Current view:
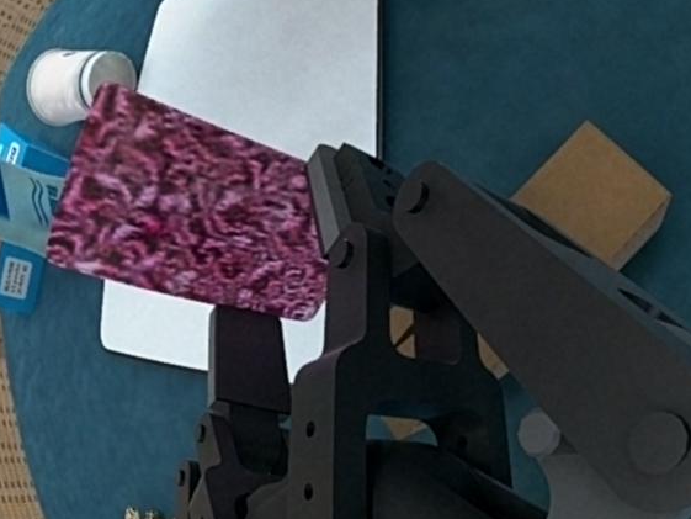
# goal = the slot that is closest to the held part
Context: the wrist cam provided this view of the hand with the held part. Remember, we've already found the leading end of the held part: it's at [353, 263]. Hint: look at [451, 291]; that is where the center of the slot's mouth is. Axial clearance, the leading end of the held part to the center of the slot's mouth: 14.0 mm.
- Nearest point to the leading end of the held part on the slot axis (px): [435, 288]

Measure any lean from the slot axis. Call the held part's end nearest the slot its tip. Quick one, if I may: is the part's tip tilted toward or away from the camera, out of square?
Toward

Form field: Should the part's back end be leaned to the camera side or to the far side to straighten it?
The back end should be leaned 23° to the camera side.

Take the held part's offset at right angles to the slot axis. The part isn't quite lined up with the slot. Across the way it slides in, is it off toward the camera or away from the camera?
away
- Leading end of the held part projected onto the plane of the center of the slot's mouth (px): [375, 269]
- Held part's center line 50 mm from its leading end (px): [201, 222]
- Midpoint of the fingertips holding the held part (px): [290, 254]
